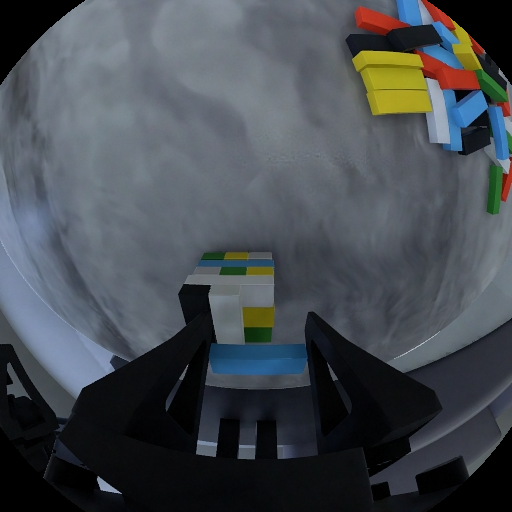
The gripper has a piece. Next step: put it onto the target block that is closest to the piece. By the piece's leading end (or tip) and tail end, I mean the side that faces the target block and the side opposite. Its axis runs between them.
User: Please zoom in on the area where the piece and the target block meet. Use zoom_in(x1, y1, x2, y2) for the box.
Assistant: zoom_in(170, 260, 330, 420)
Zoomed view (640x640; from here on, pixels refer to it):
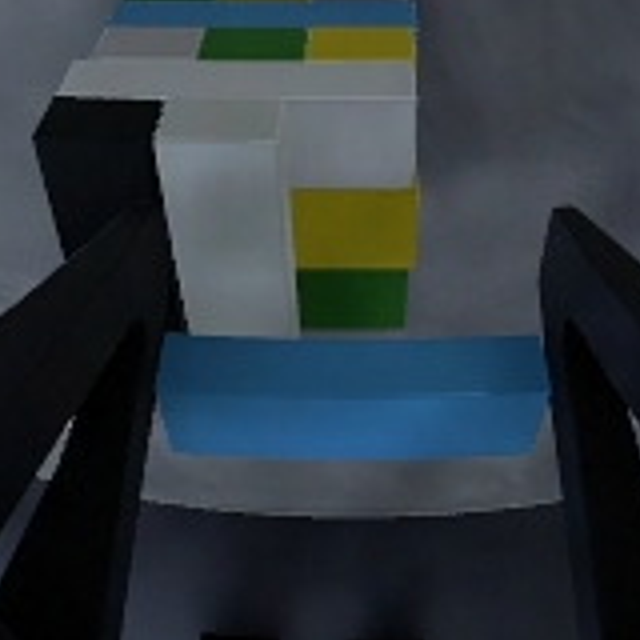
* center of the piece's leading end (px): (352, 372)
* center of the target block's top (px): (355, 234)
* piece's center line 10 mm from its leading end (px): (352, 430)
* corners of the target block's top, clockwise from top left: (287, 193), (420, 191), (417, 270), (294, 271)
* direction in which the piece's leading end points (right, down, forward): [0.00, -0.45, 0.89]
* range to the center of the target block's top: 13.1 cm
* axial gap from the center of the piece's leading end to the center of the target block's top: 21 mm
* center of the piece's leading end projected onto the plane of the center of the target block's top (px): (353, 270)

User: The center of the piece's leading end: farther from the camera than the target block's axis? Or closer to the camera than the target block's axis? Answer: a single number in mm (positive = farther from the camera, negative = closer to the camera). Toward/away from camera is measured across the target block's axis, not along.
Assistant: 8

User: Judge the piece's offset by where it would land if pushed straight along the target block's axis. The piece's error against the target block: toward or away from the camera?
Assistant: Away

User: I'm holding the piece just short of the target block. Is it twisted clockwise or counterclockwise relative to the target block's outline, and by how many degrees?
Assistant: Clockwise, 2 degrees.
